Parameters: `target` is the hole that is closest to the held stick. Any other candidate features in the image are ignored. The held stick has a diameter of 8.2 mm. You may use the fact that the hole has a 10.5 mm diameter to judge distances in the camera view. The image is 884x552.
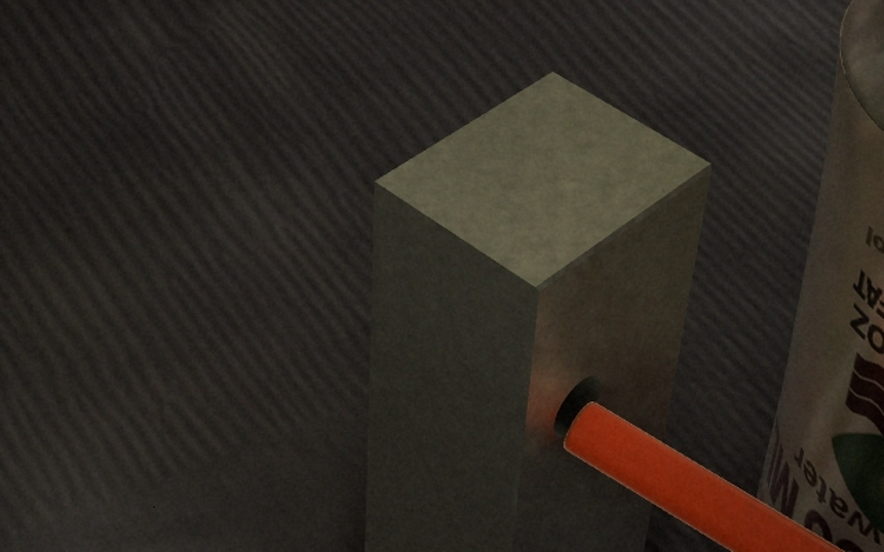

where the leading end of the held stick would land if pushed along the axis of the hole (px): (569, 418)
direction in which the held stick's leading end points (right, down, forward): [-0.81, -0.47, 0.36]
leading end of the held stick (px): (579, 425)
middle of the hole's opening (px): (577, 406)
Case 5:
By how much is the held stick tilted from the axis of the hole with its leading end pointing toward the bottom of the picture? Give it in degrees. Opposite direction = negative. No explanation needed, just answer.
+4
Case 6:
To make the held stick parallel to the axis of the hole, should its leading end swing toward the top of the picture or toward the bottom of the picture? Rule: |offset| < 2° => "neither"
up
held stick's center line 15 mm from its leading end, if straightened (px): (659, 480)
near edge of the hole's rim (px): (565, 397)
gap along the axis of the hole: 1.9 mm
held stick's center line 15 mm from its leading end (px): (666, 478)
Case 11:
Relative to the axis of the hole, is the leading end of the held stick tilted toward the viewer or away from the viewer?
toward
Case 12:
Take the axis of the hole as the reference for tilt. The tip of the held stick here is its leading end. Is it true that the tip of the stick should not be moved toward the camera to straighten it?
Yes
